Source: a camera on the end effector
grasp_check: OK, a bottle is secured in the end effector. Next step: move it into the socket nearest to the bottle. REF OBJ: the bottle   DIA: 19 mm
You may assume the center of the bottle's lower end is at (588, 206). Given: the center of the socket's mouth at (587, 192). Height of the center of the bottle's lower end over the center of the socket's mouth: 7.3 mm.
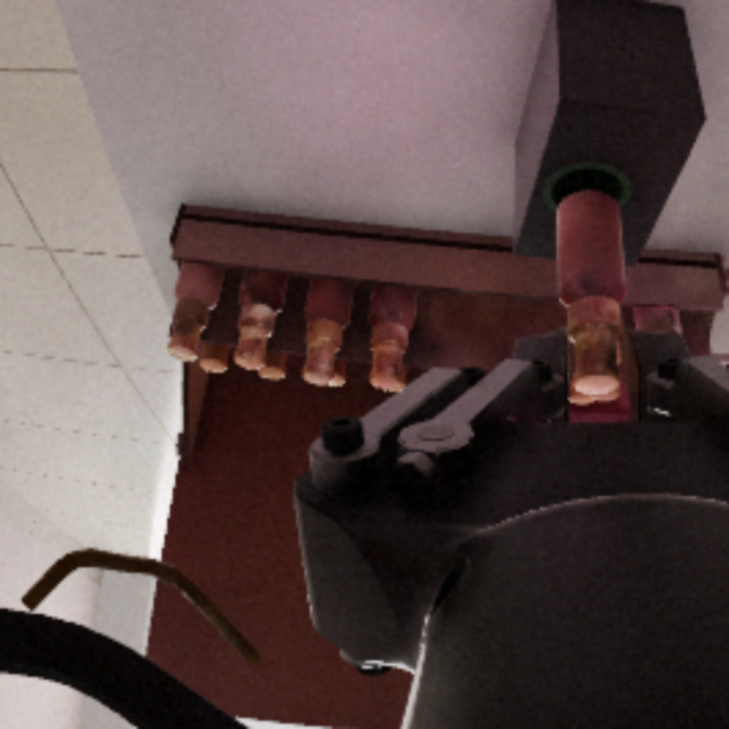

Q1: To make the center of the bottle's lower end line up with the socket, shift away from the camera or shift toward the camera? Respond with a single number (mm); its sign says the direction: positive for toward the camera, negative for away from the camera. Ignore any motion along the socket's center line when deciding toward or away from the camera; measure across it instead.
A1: -2.0
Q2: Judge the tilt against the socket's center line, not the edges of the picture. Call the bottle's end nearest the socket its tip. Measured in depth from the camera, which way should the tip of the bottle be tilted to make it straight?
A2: Away from the camera
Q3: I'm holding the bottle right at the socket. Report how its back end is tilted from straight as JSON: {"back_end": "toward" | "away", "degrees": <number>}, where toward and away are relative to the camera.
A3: {"back_end": "away", "degrees": 3}
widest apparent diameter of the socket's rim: 72 px
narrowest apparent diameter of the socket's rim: 46 px
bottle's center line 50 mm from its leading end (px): (597, 358)
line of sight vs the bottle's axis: 54°
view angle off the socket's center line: 51°
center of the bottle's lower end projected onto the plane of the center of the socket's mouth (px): (586, 188)
